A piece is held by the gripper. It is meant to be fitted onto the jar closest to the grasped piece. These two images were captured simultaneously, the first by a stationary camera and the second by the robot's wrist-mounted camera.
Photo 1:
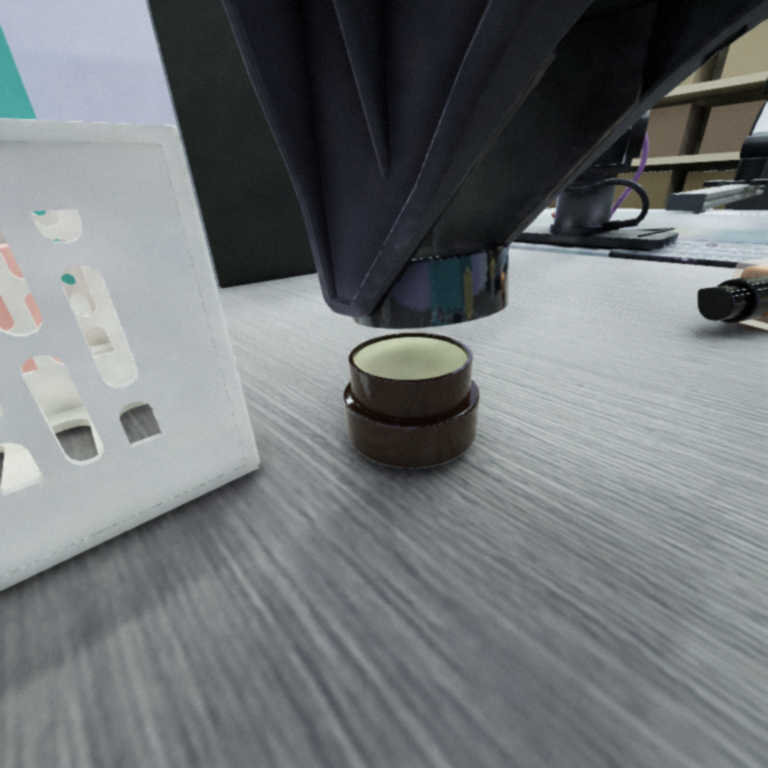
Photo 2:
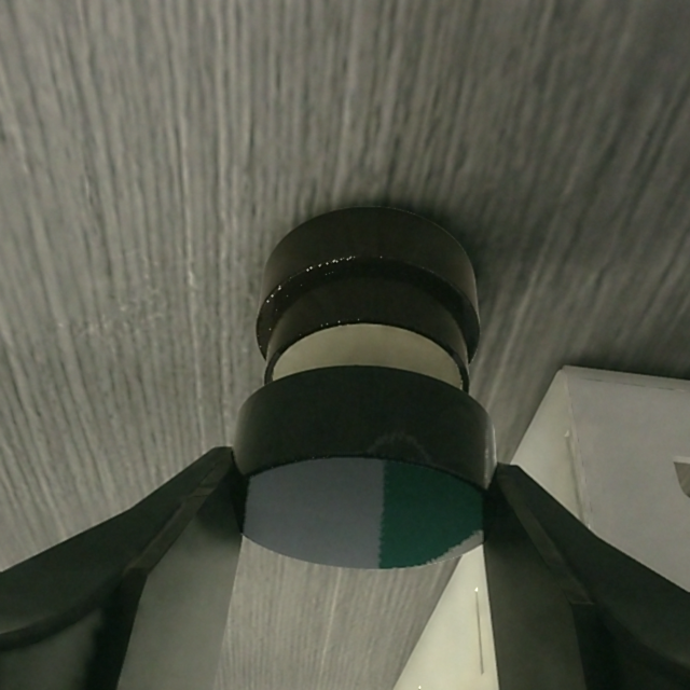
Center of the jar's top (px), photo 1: [409, 353]
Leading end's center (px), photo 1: [428, 308]
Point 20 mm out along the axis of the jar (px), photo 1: [408, 292]
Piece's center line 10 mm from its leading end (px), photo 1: [425, 273]
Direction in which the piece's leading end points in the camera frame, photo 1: [0.12, 0.92, 0.38]
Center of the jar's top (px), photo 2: [366, 390]
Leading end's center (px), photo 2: [364, 436]
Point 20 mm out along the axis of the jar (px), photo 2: [364, 477]
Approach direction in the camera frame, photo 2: [0.03, -0.74, 0.67]
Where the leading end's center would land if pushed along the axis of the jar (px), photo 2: [365, 366]
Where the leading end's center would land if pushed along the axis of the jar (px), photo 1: [427, 358]
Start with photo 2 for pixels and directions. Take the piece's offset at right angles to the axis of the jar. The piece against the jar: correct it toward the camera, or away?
away
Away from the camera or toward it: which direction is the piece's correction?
Away from the camera.
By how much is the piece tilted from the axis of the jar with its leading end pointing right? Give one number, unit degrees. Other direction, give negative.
1.1
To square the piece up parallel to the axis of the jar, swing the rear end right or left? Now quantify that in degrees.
Right, 1.1°
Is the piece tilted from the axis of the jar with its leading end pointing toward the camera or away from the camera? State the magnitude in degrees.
Toward, 6.8°
